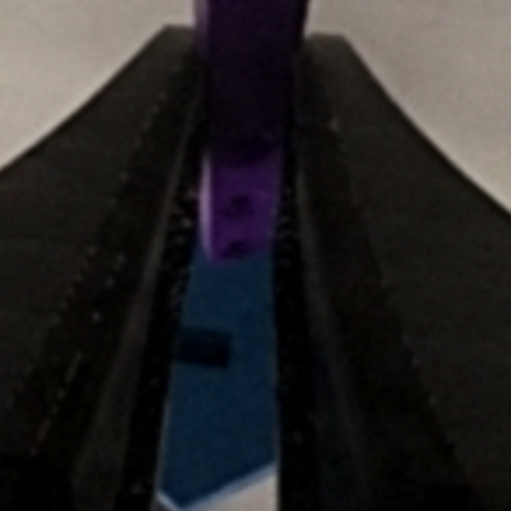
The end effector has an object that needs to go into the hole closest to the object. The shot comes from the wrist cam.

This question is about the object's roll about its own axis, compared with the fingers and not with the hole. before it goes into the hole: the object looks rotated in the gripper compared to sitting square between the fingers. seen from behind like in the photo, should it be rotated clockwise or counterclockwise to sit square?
clockwise

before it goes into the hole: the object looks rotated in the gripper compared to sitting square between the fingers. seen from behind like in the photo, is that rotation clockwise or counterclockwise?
counterclockwise

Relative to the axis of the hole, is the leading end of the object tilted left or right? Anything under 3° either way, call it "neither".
neither

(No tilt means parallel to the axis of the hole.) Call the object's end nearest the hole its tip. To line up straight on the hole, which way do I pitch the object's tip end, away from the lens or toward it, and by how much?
Toward the lens, 1.7°

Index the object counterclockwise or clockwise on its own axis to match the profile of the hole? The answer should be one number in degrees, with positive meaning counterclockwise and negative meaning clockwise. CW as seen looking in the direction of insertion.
-23.8

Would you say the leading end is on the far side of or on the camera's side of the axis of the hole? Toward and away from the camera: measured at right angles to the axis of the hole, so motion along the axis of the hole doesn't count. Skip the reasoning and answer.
far side

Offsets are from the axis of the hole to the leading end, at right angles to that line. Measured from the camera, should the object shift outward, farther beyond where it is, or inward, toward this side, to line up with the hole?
Inward

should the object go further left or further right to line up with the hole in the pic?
further left

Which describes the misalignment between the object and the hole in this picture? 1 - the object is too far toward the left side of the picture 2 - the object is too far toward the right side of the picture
2
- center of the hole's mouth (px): (198, 346)
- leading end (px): (235, 245)
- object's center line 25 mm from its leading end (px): (239, 186)

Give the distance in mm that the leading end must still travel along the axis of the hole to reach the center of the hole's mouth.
Unclear at this size: about 23 to 41 mm. A closer look would help.
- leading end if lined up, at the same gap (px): (192, 291)
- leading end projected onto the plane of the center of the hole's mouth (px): (234, 305)
